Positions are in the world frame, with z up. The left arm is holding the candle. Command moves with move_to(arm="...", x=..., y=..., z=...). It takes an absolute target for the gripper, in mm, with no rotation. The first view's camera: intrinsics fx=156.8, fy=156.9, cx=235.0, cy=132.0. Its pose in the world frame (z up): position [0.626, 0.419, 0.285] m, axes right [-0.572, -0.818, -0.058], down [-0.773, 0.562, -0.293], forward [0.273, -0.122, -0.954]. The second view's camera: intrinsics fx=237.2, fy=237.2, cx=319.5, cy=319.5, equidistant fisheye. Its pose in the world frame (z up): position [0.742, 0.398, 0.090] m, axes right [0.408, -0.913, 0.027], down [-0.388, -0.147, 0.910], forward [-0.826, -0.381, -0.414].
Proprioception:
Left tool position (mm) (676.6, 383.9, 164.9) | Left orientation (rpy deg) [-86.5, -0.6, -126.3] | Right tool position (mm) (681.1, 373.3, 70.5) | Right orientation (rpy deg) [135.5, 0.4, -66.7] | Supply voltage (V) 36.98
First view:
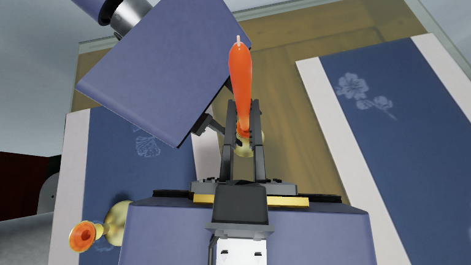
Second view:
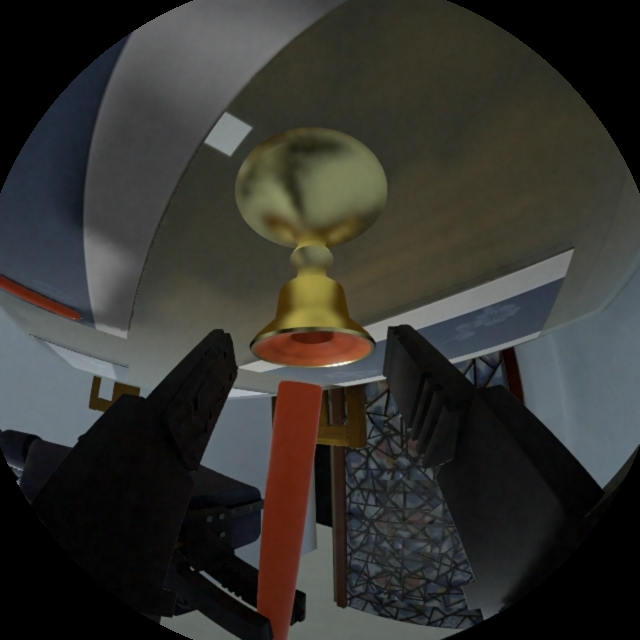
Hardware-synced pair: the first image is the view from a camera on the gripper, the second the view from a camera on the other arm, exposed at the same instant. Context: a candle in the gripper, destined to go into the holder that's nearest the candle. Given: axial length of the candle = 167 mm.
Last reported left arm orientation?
[-86.5, -0.6, -126.3]
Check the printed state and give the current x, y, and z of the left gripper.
(676.6, 383.9, 164.9)
